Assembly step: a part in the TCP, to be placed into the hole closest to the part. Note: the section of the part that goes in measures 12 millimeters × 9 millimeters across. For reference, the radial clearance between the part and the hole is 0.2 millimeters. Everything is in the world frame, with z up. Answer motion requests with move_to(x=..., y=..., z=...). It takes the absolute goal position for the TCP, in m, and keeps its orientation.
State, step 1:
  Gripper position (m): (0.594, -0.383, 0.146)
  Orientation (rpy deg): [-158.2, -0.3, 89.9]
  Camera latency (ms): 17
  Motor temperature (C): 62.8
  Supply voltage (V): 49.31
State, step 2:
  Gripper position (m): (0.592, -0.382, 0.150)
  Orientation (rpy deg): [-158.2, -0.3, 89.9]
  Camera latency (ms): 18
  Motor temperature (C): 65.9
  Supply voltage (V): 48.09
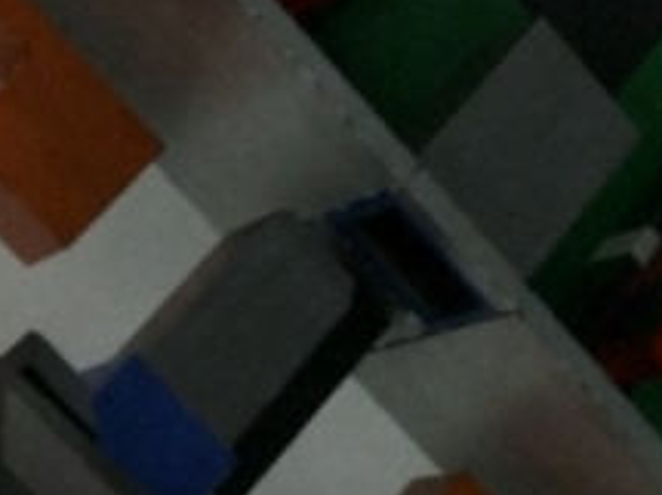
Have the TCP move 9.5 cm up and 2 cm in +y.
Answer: move_to(x=0.592, y=-0.362, z=0.245)

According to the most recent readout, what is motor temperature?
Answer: 65.9 C
